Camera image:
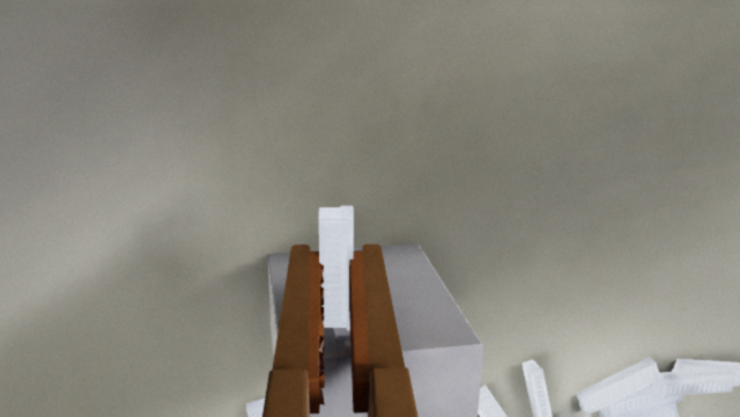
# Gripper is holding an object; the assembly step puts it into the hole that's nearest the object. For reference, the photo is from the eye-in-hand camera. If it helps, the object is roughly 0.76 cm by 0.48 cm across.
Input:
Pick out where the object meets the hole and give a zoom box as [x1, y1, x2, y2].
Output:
[280, 190, 460, 370]
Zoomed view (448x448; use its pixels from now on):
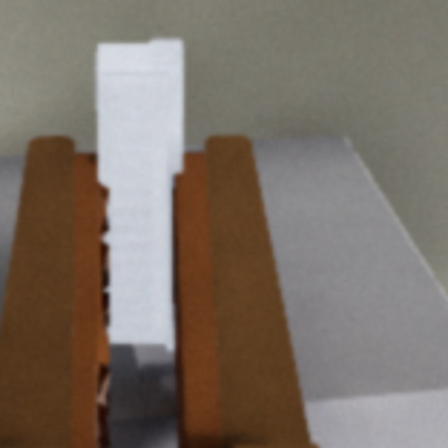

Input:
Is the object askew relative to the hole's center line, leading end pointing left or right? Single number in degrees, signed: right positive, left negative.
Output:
0

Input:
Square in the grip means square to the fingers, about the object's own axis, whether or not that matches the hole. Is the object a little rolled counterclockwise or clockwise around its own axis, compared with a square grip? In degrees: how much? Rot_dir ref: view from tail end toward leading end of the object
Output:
Clockwise, 1°

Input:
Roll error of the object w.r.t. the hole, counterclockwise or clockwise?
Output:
Clockwise

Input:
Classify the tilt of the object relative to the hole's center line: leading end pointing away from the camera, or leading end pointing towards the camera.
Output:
Away

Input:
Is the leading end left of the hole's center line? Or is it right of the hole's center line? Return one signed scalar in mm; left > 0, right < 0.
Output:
4.5
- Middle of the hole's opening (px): (187, 355)
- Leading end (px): (141, 336)
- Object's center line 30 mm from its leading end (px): (139, 62)
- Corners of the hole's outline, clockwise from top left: (132, 341), (229, 333), (243, 370), (142, 379)
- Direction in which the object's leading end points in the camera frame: [-0.02, 0.88, 0.47]
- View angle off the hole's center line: 59°
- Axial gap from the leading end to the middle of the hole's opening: 2.0 mm
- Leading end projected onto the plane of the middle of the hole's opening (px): (141, 354)
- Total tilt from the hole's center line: 7°
